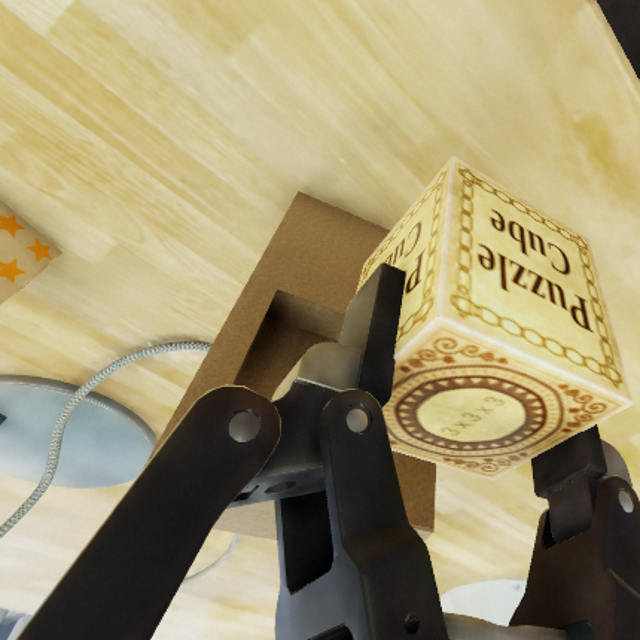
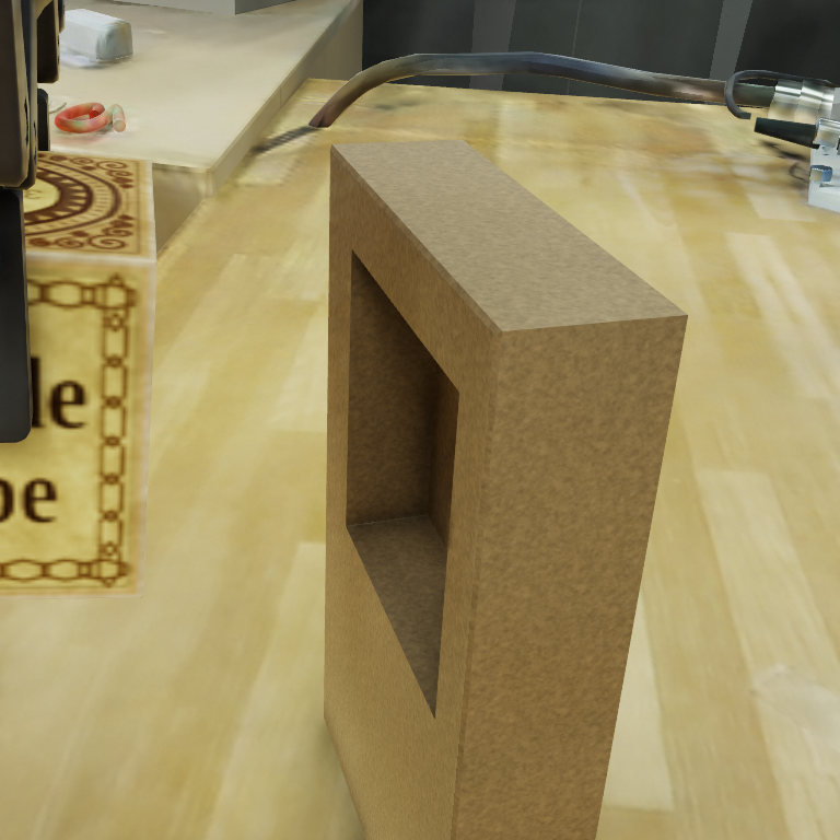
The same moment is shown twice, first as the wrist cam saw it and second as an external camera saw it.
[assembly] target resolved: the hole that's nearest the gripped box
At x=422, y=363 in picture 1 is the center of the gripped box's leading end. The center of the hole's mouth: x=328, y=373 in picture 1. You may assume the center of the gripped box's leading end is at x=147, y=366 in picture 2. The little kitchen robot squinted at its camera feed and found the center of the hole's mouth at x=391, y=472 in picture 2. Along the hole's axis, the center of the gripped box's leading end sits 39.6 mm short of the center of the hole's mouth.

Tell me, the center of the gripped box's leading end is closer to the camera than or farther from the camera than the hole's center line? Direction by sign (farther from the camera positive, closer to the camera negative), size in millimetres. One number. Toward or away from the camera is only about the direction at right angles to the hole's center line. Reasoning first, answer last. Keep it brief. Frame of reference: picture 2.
Picture 2: leading end at x=147, y=366, hole at x=391, y=472
Picture 1: leading end at x=422, y=363, hole at x=328, y=373
Let g be the gap along the axis, d the offset away from picture 2's camera, and s the offset downward in picture 2
s ≈ -23.6 mm
In picture 2 it looks 40.9 mm out along the axis: 0.96 g + 0.26 d + 0.02 s = 40.9
In picture 1 it looks 25.0 mm across the axis (right is positive): 0.72 d - 0.7 s = 25.0
Solving: g = 39.9 mm, d = 11.8 mm
Final answer: 11.8
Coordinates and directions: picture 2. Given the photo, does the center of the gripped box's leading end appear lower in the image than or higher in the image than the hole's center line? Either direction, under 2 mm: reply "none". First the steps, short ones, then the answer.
Leading end at x=147, y=366, hole at x=391, y=472
Gap along the axis ≈ 39.6 mm
Pushed straight in, it lands at x=361, y=347
Its miss has a component of 127.9 px up in the image
Scale that way ≈ 5.43 px/mm
Offset = 127.9 / 5.43 = 23.6 mm
Final answer: Higher
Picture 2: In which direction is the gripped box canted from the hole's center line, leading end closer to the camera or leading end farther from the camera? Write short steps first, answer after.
If it were straight, the gripped box would be seen about 86° from end-on
It's seen about 89° from end-on
Its back end leans 89 - 86 = 3° farther from the camera, so its leading end points closer to the camera
Final answer: Closer
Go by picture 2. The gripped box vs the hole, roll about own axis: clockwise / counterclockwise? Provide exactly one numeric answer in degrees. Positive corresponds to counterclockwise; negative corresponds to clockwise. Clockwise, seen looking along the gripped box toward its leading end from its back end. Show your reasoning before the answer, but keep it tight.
Across its leading end, its midline runs from x=142, y=509 to x=154, y=203
Matched to the hole, that would run from x=142, y=508 to x=154, y=204
So it's rolled about 1° counterclockwise
Final answer: 1
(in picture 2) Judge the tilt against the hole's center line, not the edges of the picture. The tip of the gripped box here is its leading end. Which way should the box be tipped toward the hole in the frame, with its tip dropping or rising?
rising
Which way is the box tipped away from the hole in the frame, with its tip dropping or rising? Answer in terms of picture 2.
dropping
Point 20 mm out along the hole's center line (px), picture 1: x=347, y=342
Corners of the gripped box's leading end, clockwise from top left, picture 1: x=363, y=263, x=489, y=322, x=492, y=481, x=318, y=428
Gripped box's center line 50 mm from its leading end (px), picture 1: x=516, y=282
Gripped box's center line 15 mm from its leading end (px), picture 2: x=59, y=363
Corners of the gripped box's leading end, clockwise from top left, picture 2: x=151, y=159, x=157, y=260, x=143, y=599, x=141, y=438
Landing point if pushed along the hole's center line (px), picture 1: x=375, y=423
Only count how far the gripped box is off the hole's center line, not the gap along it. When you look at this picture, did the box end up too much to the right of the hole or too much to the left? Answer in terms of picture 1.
right
